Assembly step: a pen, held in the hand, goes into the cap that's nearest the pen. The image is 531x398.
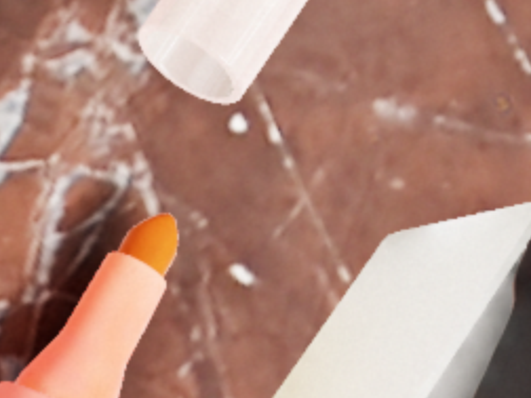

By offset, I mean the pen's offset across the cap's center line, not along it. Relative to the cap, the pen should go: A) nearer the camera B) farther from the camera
A
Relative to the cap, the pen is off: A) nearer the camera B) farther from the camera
B
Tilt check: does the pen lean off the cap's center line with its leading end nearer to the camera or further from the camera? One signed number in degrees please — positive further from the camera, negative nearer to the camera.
-1
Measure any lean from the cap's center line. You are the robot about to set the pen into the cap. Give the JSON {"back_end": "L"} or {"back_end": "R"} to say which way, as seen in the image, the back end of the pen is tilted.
{"back_end": "R"}
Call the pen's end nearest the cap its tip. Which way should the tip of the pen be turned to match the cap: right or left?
Right
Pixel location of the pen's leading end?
(166, 218)
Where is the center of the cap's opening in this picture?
(189, 65)
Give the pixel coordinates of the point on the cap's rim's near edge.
(199, 48)
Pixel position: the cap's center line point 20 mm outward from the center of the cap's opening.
(98, 198)
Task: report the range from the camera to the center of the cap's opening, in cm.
21.4 cm
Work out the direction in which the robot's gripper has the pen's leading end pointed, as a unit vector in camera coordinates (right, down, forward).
[0.45, -0.83, 0.33]
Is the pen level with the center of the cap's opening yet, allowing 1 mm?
no
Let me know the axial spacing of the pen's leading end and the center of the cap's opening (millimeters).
16.8 mm
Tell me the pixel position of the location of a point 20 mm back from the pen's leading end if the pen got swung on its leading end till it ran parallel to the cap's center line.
(72, 359)
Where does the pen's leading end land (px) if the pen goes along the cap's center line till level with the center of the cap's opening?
(239, 106)
